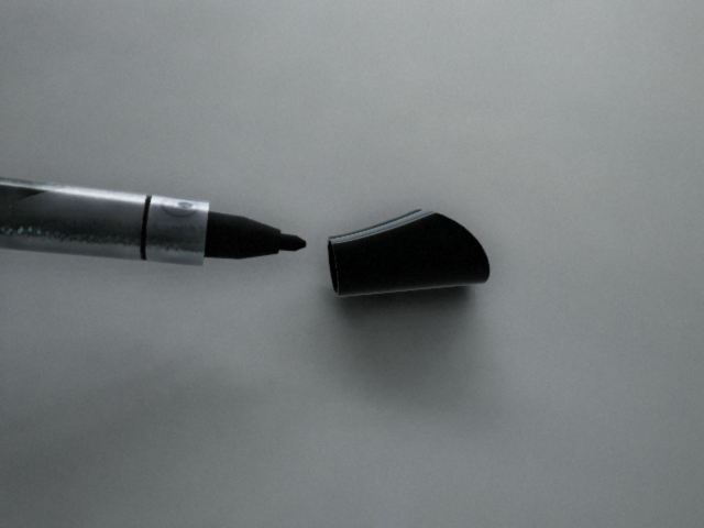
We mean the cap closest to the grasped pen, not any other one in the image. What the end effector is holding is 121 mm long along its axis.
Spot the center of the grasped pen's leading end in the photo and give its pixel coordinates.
[306, 244]
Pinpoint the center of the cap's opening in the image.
[332, 266]
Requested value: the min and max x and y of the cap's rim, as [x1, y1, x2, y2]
[328, 240, 337, 293]
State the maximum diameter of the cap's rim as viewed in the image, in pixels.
53
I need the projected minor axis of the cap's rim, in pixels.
6
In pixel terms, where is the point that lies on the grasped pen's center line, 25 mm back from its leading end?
[201, 233]
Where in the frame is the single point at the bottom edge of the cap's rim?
[336, 293]
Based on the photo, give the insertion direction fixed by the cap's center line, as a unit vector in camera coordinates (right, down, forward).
[0.98, -0.13, 0.15]
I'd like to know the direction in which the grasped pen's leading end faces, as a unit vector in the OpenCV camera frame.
[0.96, 0.09, 0.27]
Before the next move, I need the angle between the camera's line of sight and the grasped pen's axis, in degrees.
80
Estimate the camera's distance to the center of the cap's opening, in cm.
13.0 cm
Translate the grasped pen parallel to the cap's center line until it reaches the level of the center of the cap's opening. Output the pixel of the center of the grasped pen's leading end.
[331, 241]
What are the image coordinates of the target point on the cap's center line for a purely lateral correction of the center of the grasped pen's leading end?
[308, 270]
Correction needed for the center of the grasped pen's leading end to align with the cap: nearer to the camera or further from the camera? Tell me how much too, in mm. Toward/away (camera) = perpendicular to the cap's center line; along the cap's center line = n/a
Hard to tell from this view: somewhere between 3.0 mm nearer and 8.0 mm further. I'd look again from closer, or from another side.
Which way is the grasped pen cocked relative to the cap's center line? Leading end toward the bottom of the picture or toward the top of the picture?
Down
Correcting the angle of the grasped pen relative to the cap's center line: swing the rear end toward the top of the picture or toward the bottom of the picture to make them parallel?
Down
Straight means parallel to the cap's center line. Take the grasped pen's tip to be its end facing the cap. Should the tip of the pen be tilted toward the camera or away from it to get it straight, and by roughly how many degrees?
Toward the camera, 7°
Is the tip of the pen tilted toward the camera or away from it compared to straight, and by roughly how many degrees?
Away from the camera, 7°
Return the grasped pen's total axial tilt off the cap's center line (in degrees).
15
